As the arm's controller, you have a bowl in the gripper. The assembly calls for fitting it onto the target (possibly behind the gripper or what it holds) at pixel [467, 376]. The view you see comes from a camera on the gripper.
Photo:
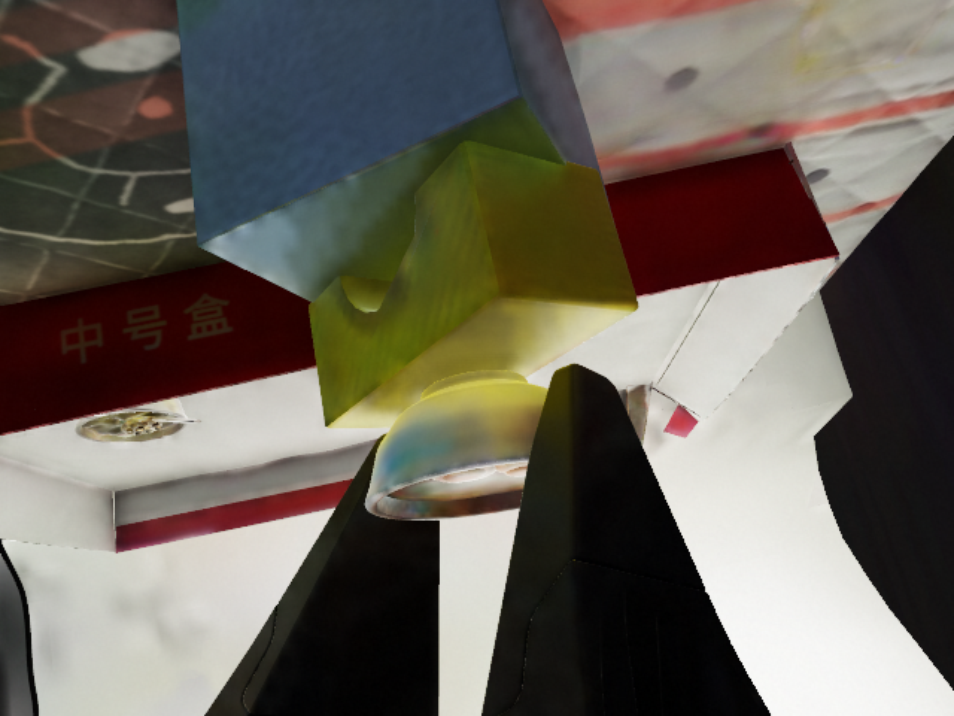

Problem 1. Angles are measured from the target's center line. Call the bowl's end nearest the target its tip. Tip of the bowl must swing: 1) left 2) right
1

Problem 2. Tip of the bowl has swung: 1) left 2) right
2

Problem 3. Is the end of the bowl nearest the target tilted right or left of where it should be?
right

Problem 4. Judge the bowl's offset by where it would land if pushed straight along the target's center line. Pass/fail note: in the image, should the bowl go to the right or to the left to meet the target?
To the left

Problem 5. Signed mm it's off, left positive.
-0.7 mm

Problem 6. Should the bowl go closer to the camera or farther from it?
Closer

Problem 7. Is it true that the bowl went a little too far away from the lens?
Yes

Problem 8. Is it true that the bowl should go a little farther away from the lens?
No

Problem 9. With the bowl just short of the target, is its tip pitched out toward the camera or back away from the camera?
Back away from the camera

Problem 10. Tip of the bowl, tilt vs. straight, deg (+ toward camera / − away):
-2°
